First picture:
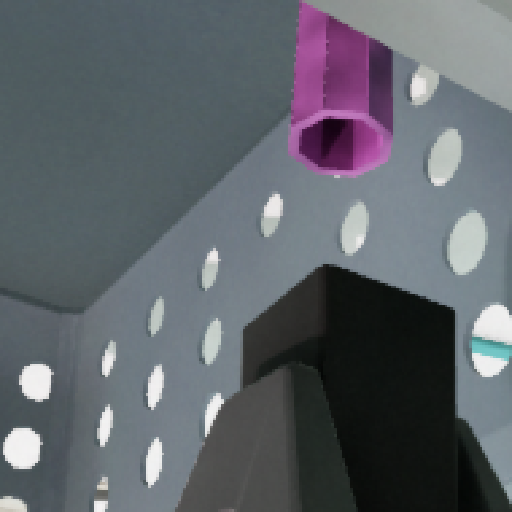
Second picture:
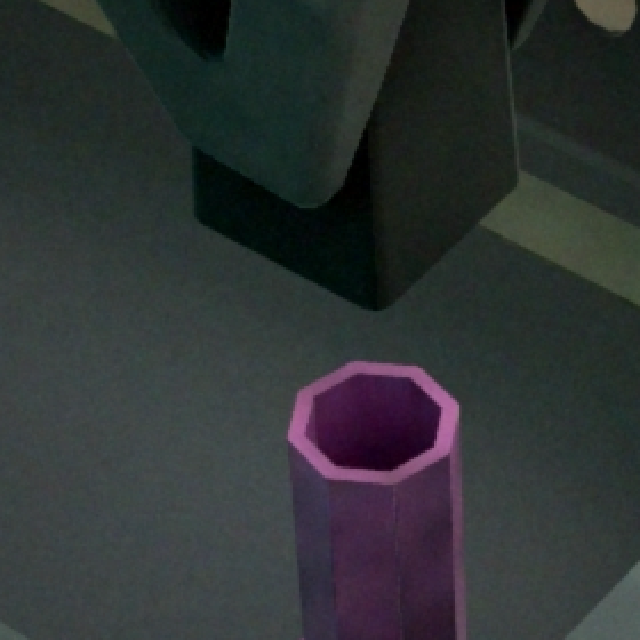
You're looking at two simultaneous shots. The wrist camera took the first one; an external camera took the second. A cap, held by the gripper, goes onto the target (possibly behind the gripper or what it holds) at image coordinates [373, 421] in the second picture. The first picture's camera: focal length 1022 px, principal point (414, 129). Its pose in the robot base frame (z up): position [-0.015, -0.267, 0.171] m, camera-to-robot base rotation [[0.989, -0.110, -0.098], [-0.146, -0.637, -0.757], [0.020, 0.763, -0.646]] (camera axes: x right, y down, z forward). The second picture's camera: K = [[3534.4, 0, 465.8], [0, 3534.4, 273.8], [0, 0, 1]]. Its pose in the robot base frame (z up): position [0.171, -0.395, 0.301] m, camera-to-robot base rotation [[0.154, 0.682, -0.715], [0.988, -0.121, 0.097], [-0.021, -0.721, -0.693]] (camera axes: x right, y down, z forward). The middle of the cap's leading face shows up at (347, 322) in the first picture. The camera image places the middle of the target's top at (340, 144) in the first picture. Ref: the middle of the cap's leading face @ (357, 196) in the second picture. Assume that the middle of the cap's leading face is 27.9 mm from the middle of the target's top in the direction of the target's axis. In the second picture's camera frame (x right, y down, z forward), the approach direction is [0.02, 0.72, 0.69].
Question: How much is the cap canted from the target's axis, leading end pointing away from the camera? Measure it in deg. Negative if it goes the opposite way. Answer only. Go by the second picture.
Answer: +1
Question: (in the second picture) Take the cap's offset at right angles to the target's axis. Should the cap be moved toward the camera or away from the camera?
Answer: away from the camera
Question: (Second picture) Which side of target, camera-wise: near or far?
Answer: Near.
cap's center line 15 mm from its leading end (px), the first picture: (346, 440)
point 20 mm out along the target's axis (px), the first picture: (336, 266)
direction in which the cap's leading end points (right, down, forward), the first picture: [-0.04, -0.76, 0.64]
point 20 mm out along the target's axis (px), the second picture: (364, 253)
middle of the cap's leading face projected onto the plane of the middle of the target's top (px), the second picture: (371, 435)
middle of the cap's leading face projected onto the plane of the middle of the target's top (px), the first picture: (352, 145)
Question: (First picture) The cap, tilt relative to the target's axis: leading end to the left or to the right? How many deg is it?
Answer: left, 1°
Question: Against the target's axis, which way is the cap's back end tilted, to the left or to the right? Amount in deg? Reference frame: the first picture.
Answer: right, 1°
